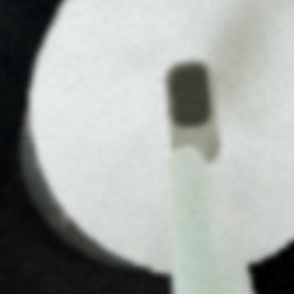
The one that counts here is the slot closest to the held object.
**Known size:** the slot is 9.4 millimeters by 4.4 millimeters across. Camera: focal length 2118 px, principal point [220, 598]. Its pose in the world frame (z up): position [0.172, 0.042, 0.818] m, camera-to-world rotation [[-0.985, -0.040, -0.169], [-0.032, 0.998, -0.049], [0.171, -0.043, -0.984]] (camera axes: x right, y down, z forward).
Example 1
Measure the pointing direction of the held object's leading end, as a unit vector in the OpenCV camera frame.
[-0.03, -0.35, 0.93]
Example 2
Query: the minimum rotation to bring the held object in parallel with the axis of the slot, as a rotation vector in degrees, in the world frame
[1, 0, 0]
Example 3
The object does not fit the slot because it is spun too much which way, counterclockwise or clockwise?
counterclockwise
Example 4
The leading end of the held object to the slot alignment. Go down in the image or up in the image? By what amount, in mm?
3 mm up
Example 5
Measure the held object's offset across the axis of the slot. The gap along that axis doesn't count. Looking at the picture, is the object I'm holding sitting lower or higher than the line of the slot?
lower
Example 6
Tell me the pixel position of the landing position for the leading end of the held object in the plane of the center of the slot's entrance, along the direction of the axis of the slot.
[194, 152]
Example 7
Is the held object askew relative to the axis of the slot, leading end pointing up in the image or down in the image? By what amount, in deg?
1 degree up
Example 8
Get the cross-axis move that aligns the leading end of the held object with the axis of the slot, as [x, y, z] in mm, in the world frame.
[0.5, -3.1, 1.2]
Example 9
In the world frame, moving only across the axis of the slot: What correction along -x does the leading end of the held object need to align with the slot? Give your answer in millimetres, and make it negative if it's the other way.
0
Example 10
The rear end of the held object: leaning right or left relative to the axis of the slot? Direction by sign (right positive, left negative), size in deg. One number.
0
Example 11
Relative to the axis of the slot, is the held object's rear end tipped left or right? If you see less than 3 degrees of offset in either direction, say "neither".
neither
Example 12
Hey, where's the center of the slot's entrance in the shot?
[192, 114]
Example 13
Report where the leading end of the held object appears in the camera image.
[201, 193]
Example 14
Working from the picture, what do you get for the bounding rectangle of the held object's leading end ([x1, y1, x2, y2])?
[166, 146, 236, 239]
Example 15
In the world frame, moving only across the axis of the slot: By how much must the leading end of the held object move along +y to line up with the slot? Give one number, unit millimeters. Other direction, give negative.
-3
